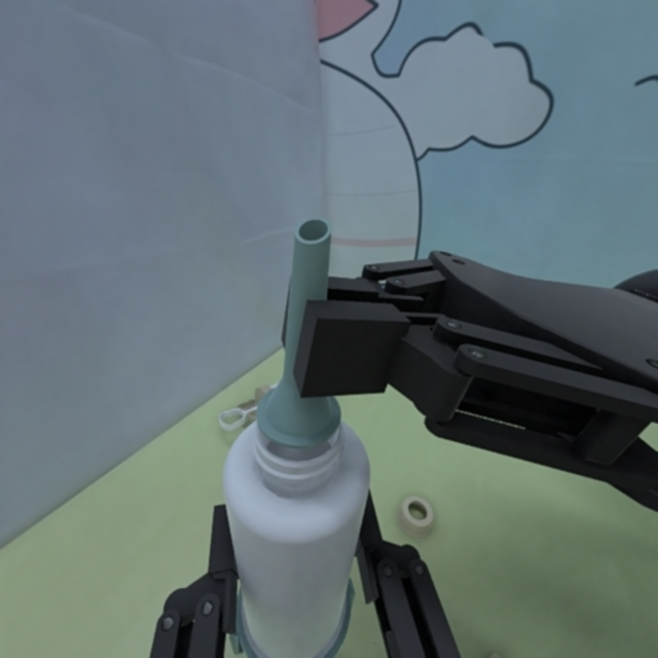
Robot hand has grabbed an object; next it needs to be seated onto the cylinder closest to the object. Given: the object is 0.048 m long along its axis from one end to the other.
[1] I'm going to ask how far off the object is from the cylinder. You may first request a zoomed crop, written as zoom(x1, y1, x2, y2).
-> zoom(120, 190, 480, 550)
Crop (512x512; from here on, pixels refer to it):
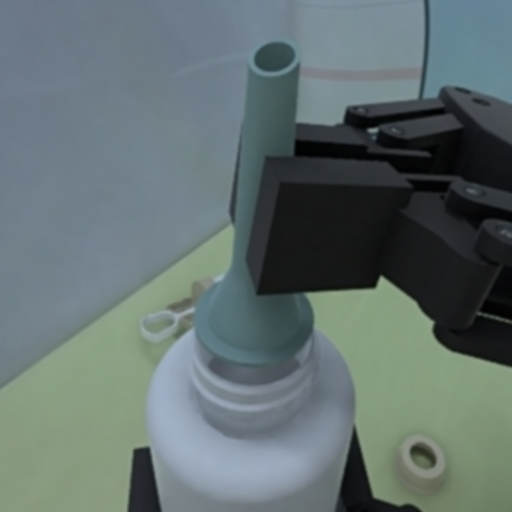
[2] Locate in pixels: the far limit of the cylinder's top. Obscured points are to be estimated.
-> (255, 291)
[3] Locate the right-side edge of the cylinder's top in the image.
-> (317, 333)
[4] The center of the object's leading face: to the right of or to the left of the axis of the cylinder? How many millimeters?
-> 0 mm
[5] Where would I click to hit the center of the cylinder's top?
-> (255, 335)
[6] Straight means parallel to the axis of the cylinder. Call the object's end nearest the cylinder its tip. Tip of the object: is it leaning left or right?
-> Left.
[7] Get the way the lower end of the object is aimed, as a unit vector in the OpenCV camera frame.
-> [-0.10, 0.86, 0.50]
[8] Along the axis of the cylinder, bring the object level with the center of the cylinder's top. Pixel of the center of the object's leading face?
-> (254, 335)
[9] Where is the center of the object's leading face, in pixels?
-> (254, 317)
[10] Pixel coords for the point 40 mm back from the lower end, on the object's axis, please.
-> (270, 105)
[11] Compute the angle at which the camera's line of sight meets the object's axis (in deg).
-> 44 deg
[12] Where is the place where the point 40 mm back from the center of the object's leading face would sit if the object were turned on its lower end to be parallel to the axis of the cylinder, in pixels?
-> (256, 103)
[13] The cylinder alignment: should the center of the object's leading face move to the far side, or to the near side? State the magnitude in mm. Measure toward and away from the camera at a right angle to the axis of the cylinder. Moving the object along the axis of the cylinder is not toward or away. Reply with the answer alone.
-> 0 mm
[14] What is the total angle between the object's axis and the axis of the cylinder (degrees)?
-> 3 deg
